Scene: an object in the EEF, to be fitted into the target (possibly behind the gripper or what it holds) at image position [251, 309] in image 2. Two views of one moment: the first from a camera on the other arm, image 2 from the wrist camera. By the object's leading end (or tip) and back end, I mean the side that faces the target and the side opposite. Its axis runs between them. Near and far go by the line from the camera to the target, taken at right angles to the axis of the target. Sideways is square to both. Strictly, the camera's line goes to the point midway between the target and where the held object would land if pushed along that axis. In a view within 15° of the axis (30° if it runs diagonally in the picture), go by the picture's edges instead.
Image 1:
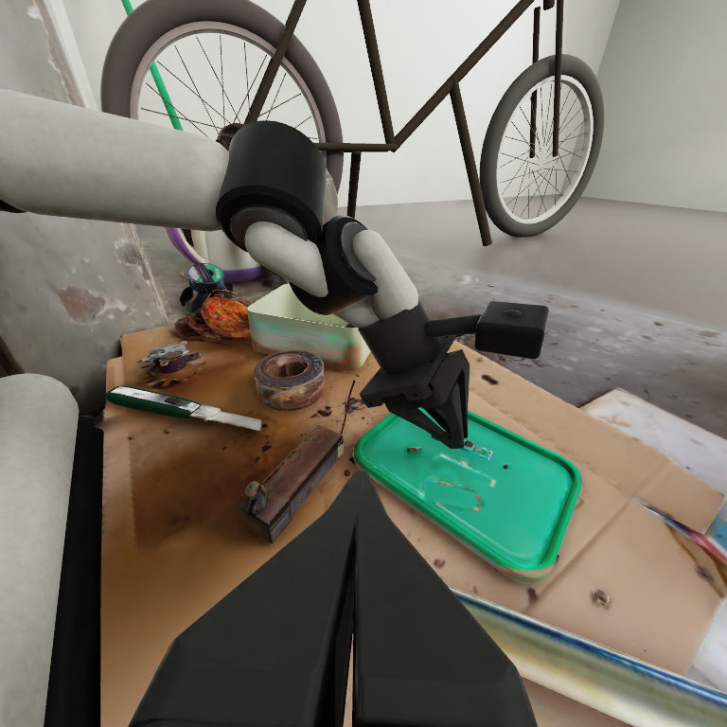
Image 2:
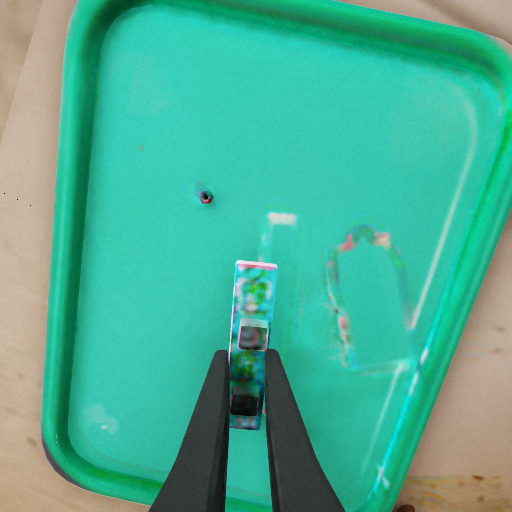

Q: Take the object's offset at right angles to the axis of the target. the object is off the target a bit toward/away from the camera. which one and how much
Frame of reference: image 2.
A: away, 6.3 mm
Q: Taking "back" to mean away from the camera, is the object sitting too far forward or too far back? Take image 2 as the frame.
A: too far back
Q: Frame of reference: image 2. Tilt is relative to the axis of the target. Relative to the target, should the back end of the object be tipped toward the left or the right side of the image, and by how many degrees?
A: Toward the left side, 5 degrees
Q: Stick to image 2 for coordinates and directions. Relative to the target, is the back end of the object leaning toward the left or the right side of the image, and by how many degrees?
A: Toward the right side, 5 degrees
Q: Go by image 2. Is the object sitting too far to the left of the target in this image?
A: No
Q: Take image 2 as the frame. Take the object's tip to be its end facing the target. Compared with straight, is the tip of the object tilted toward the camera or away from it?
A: The tip is tilted 4° toward the camera.
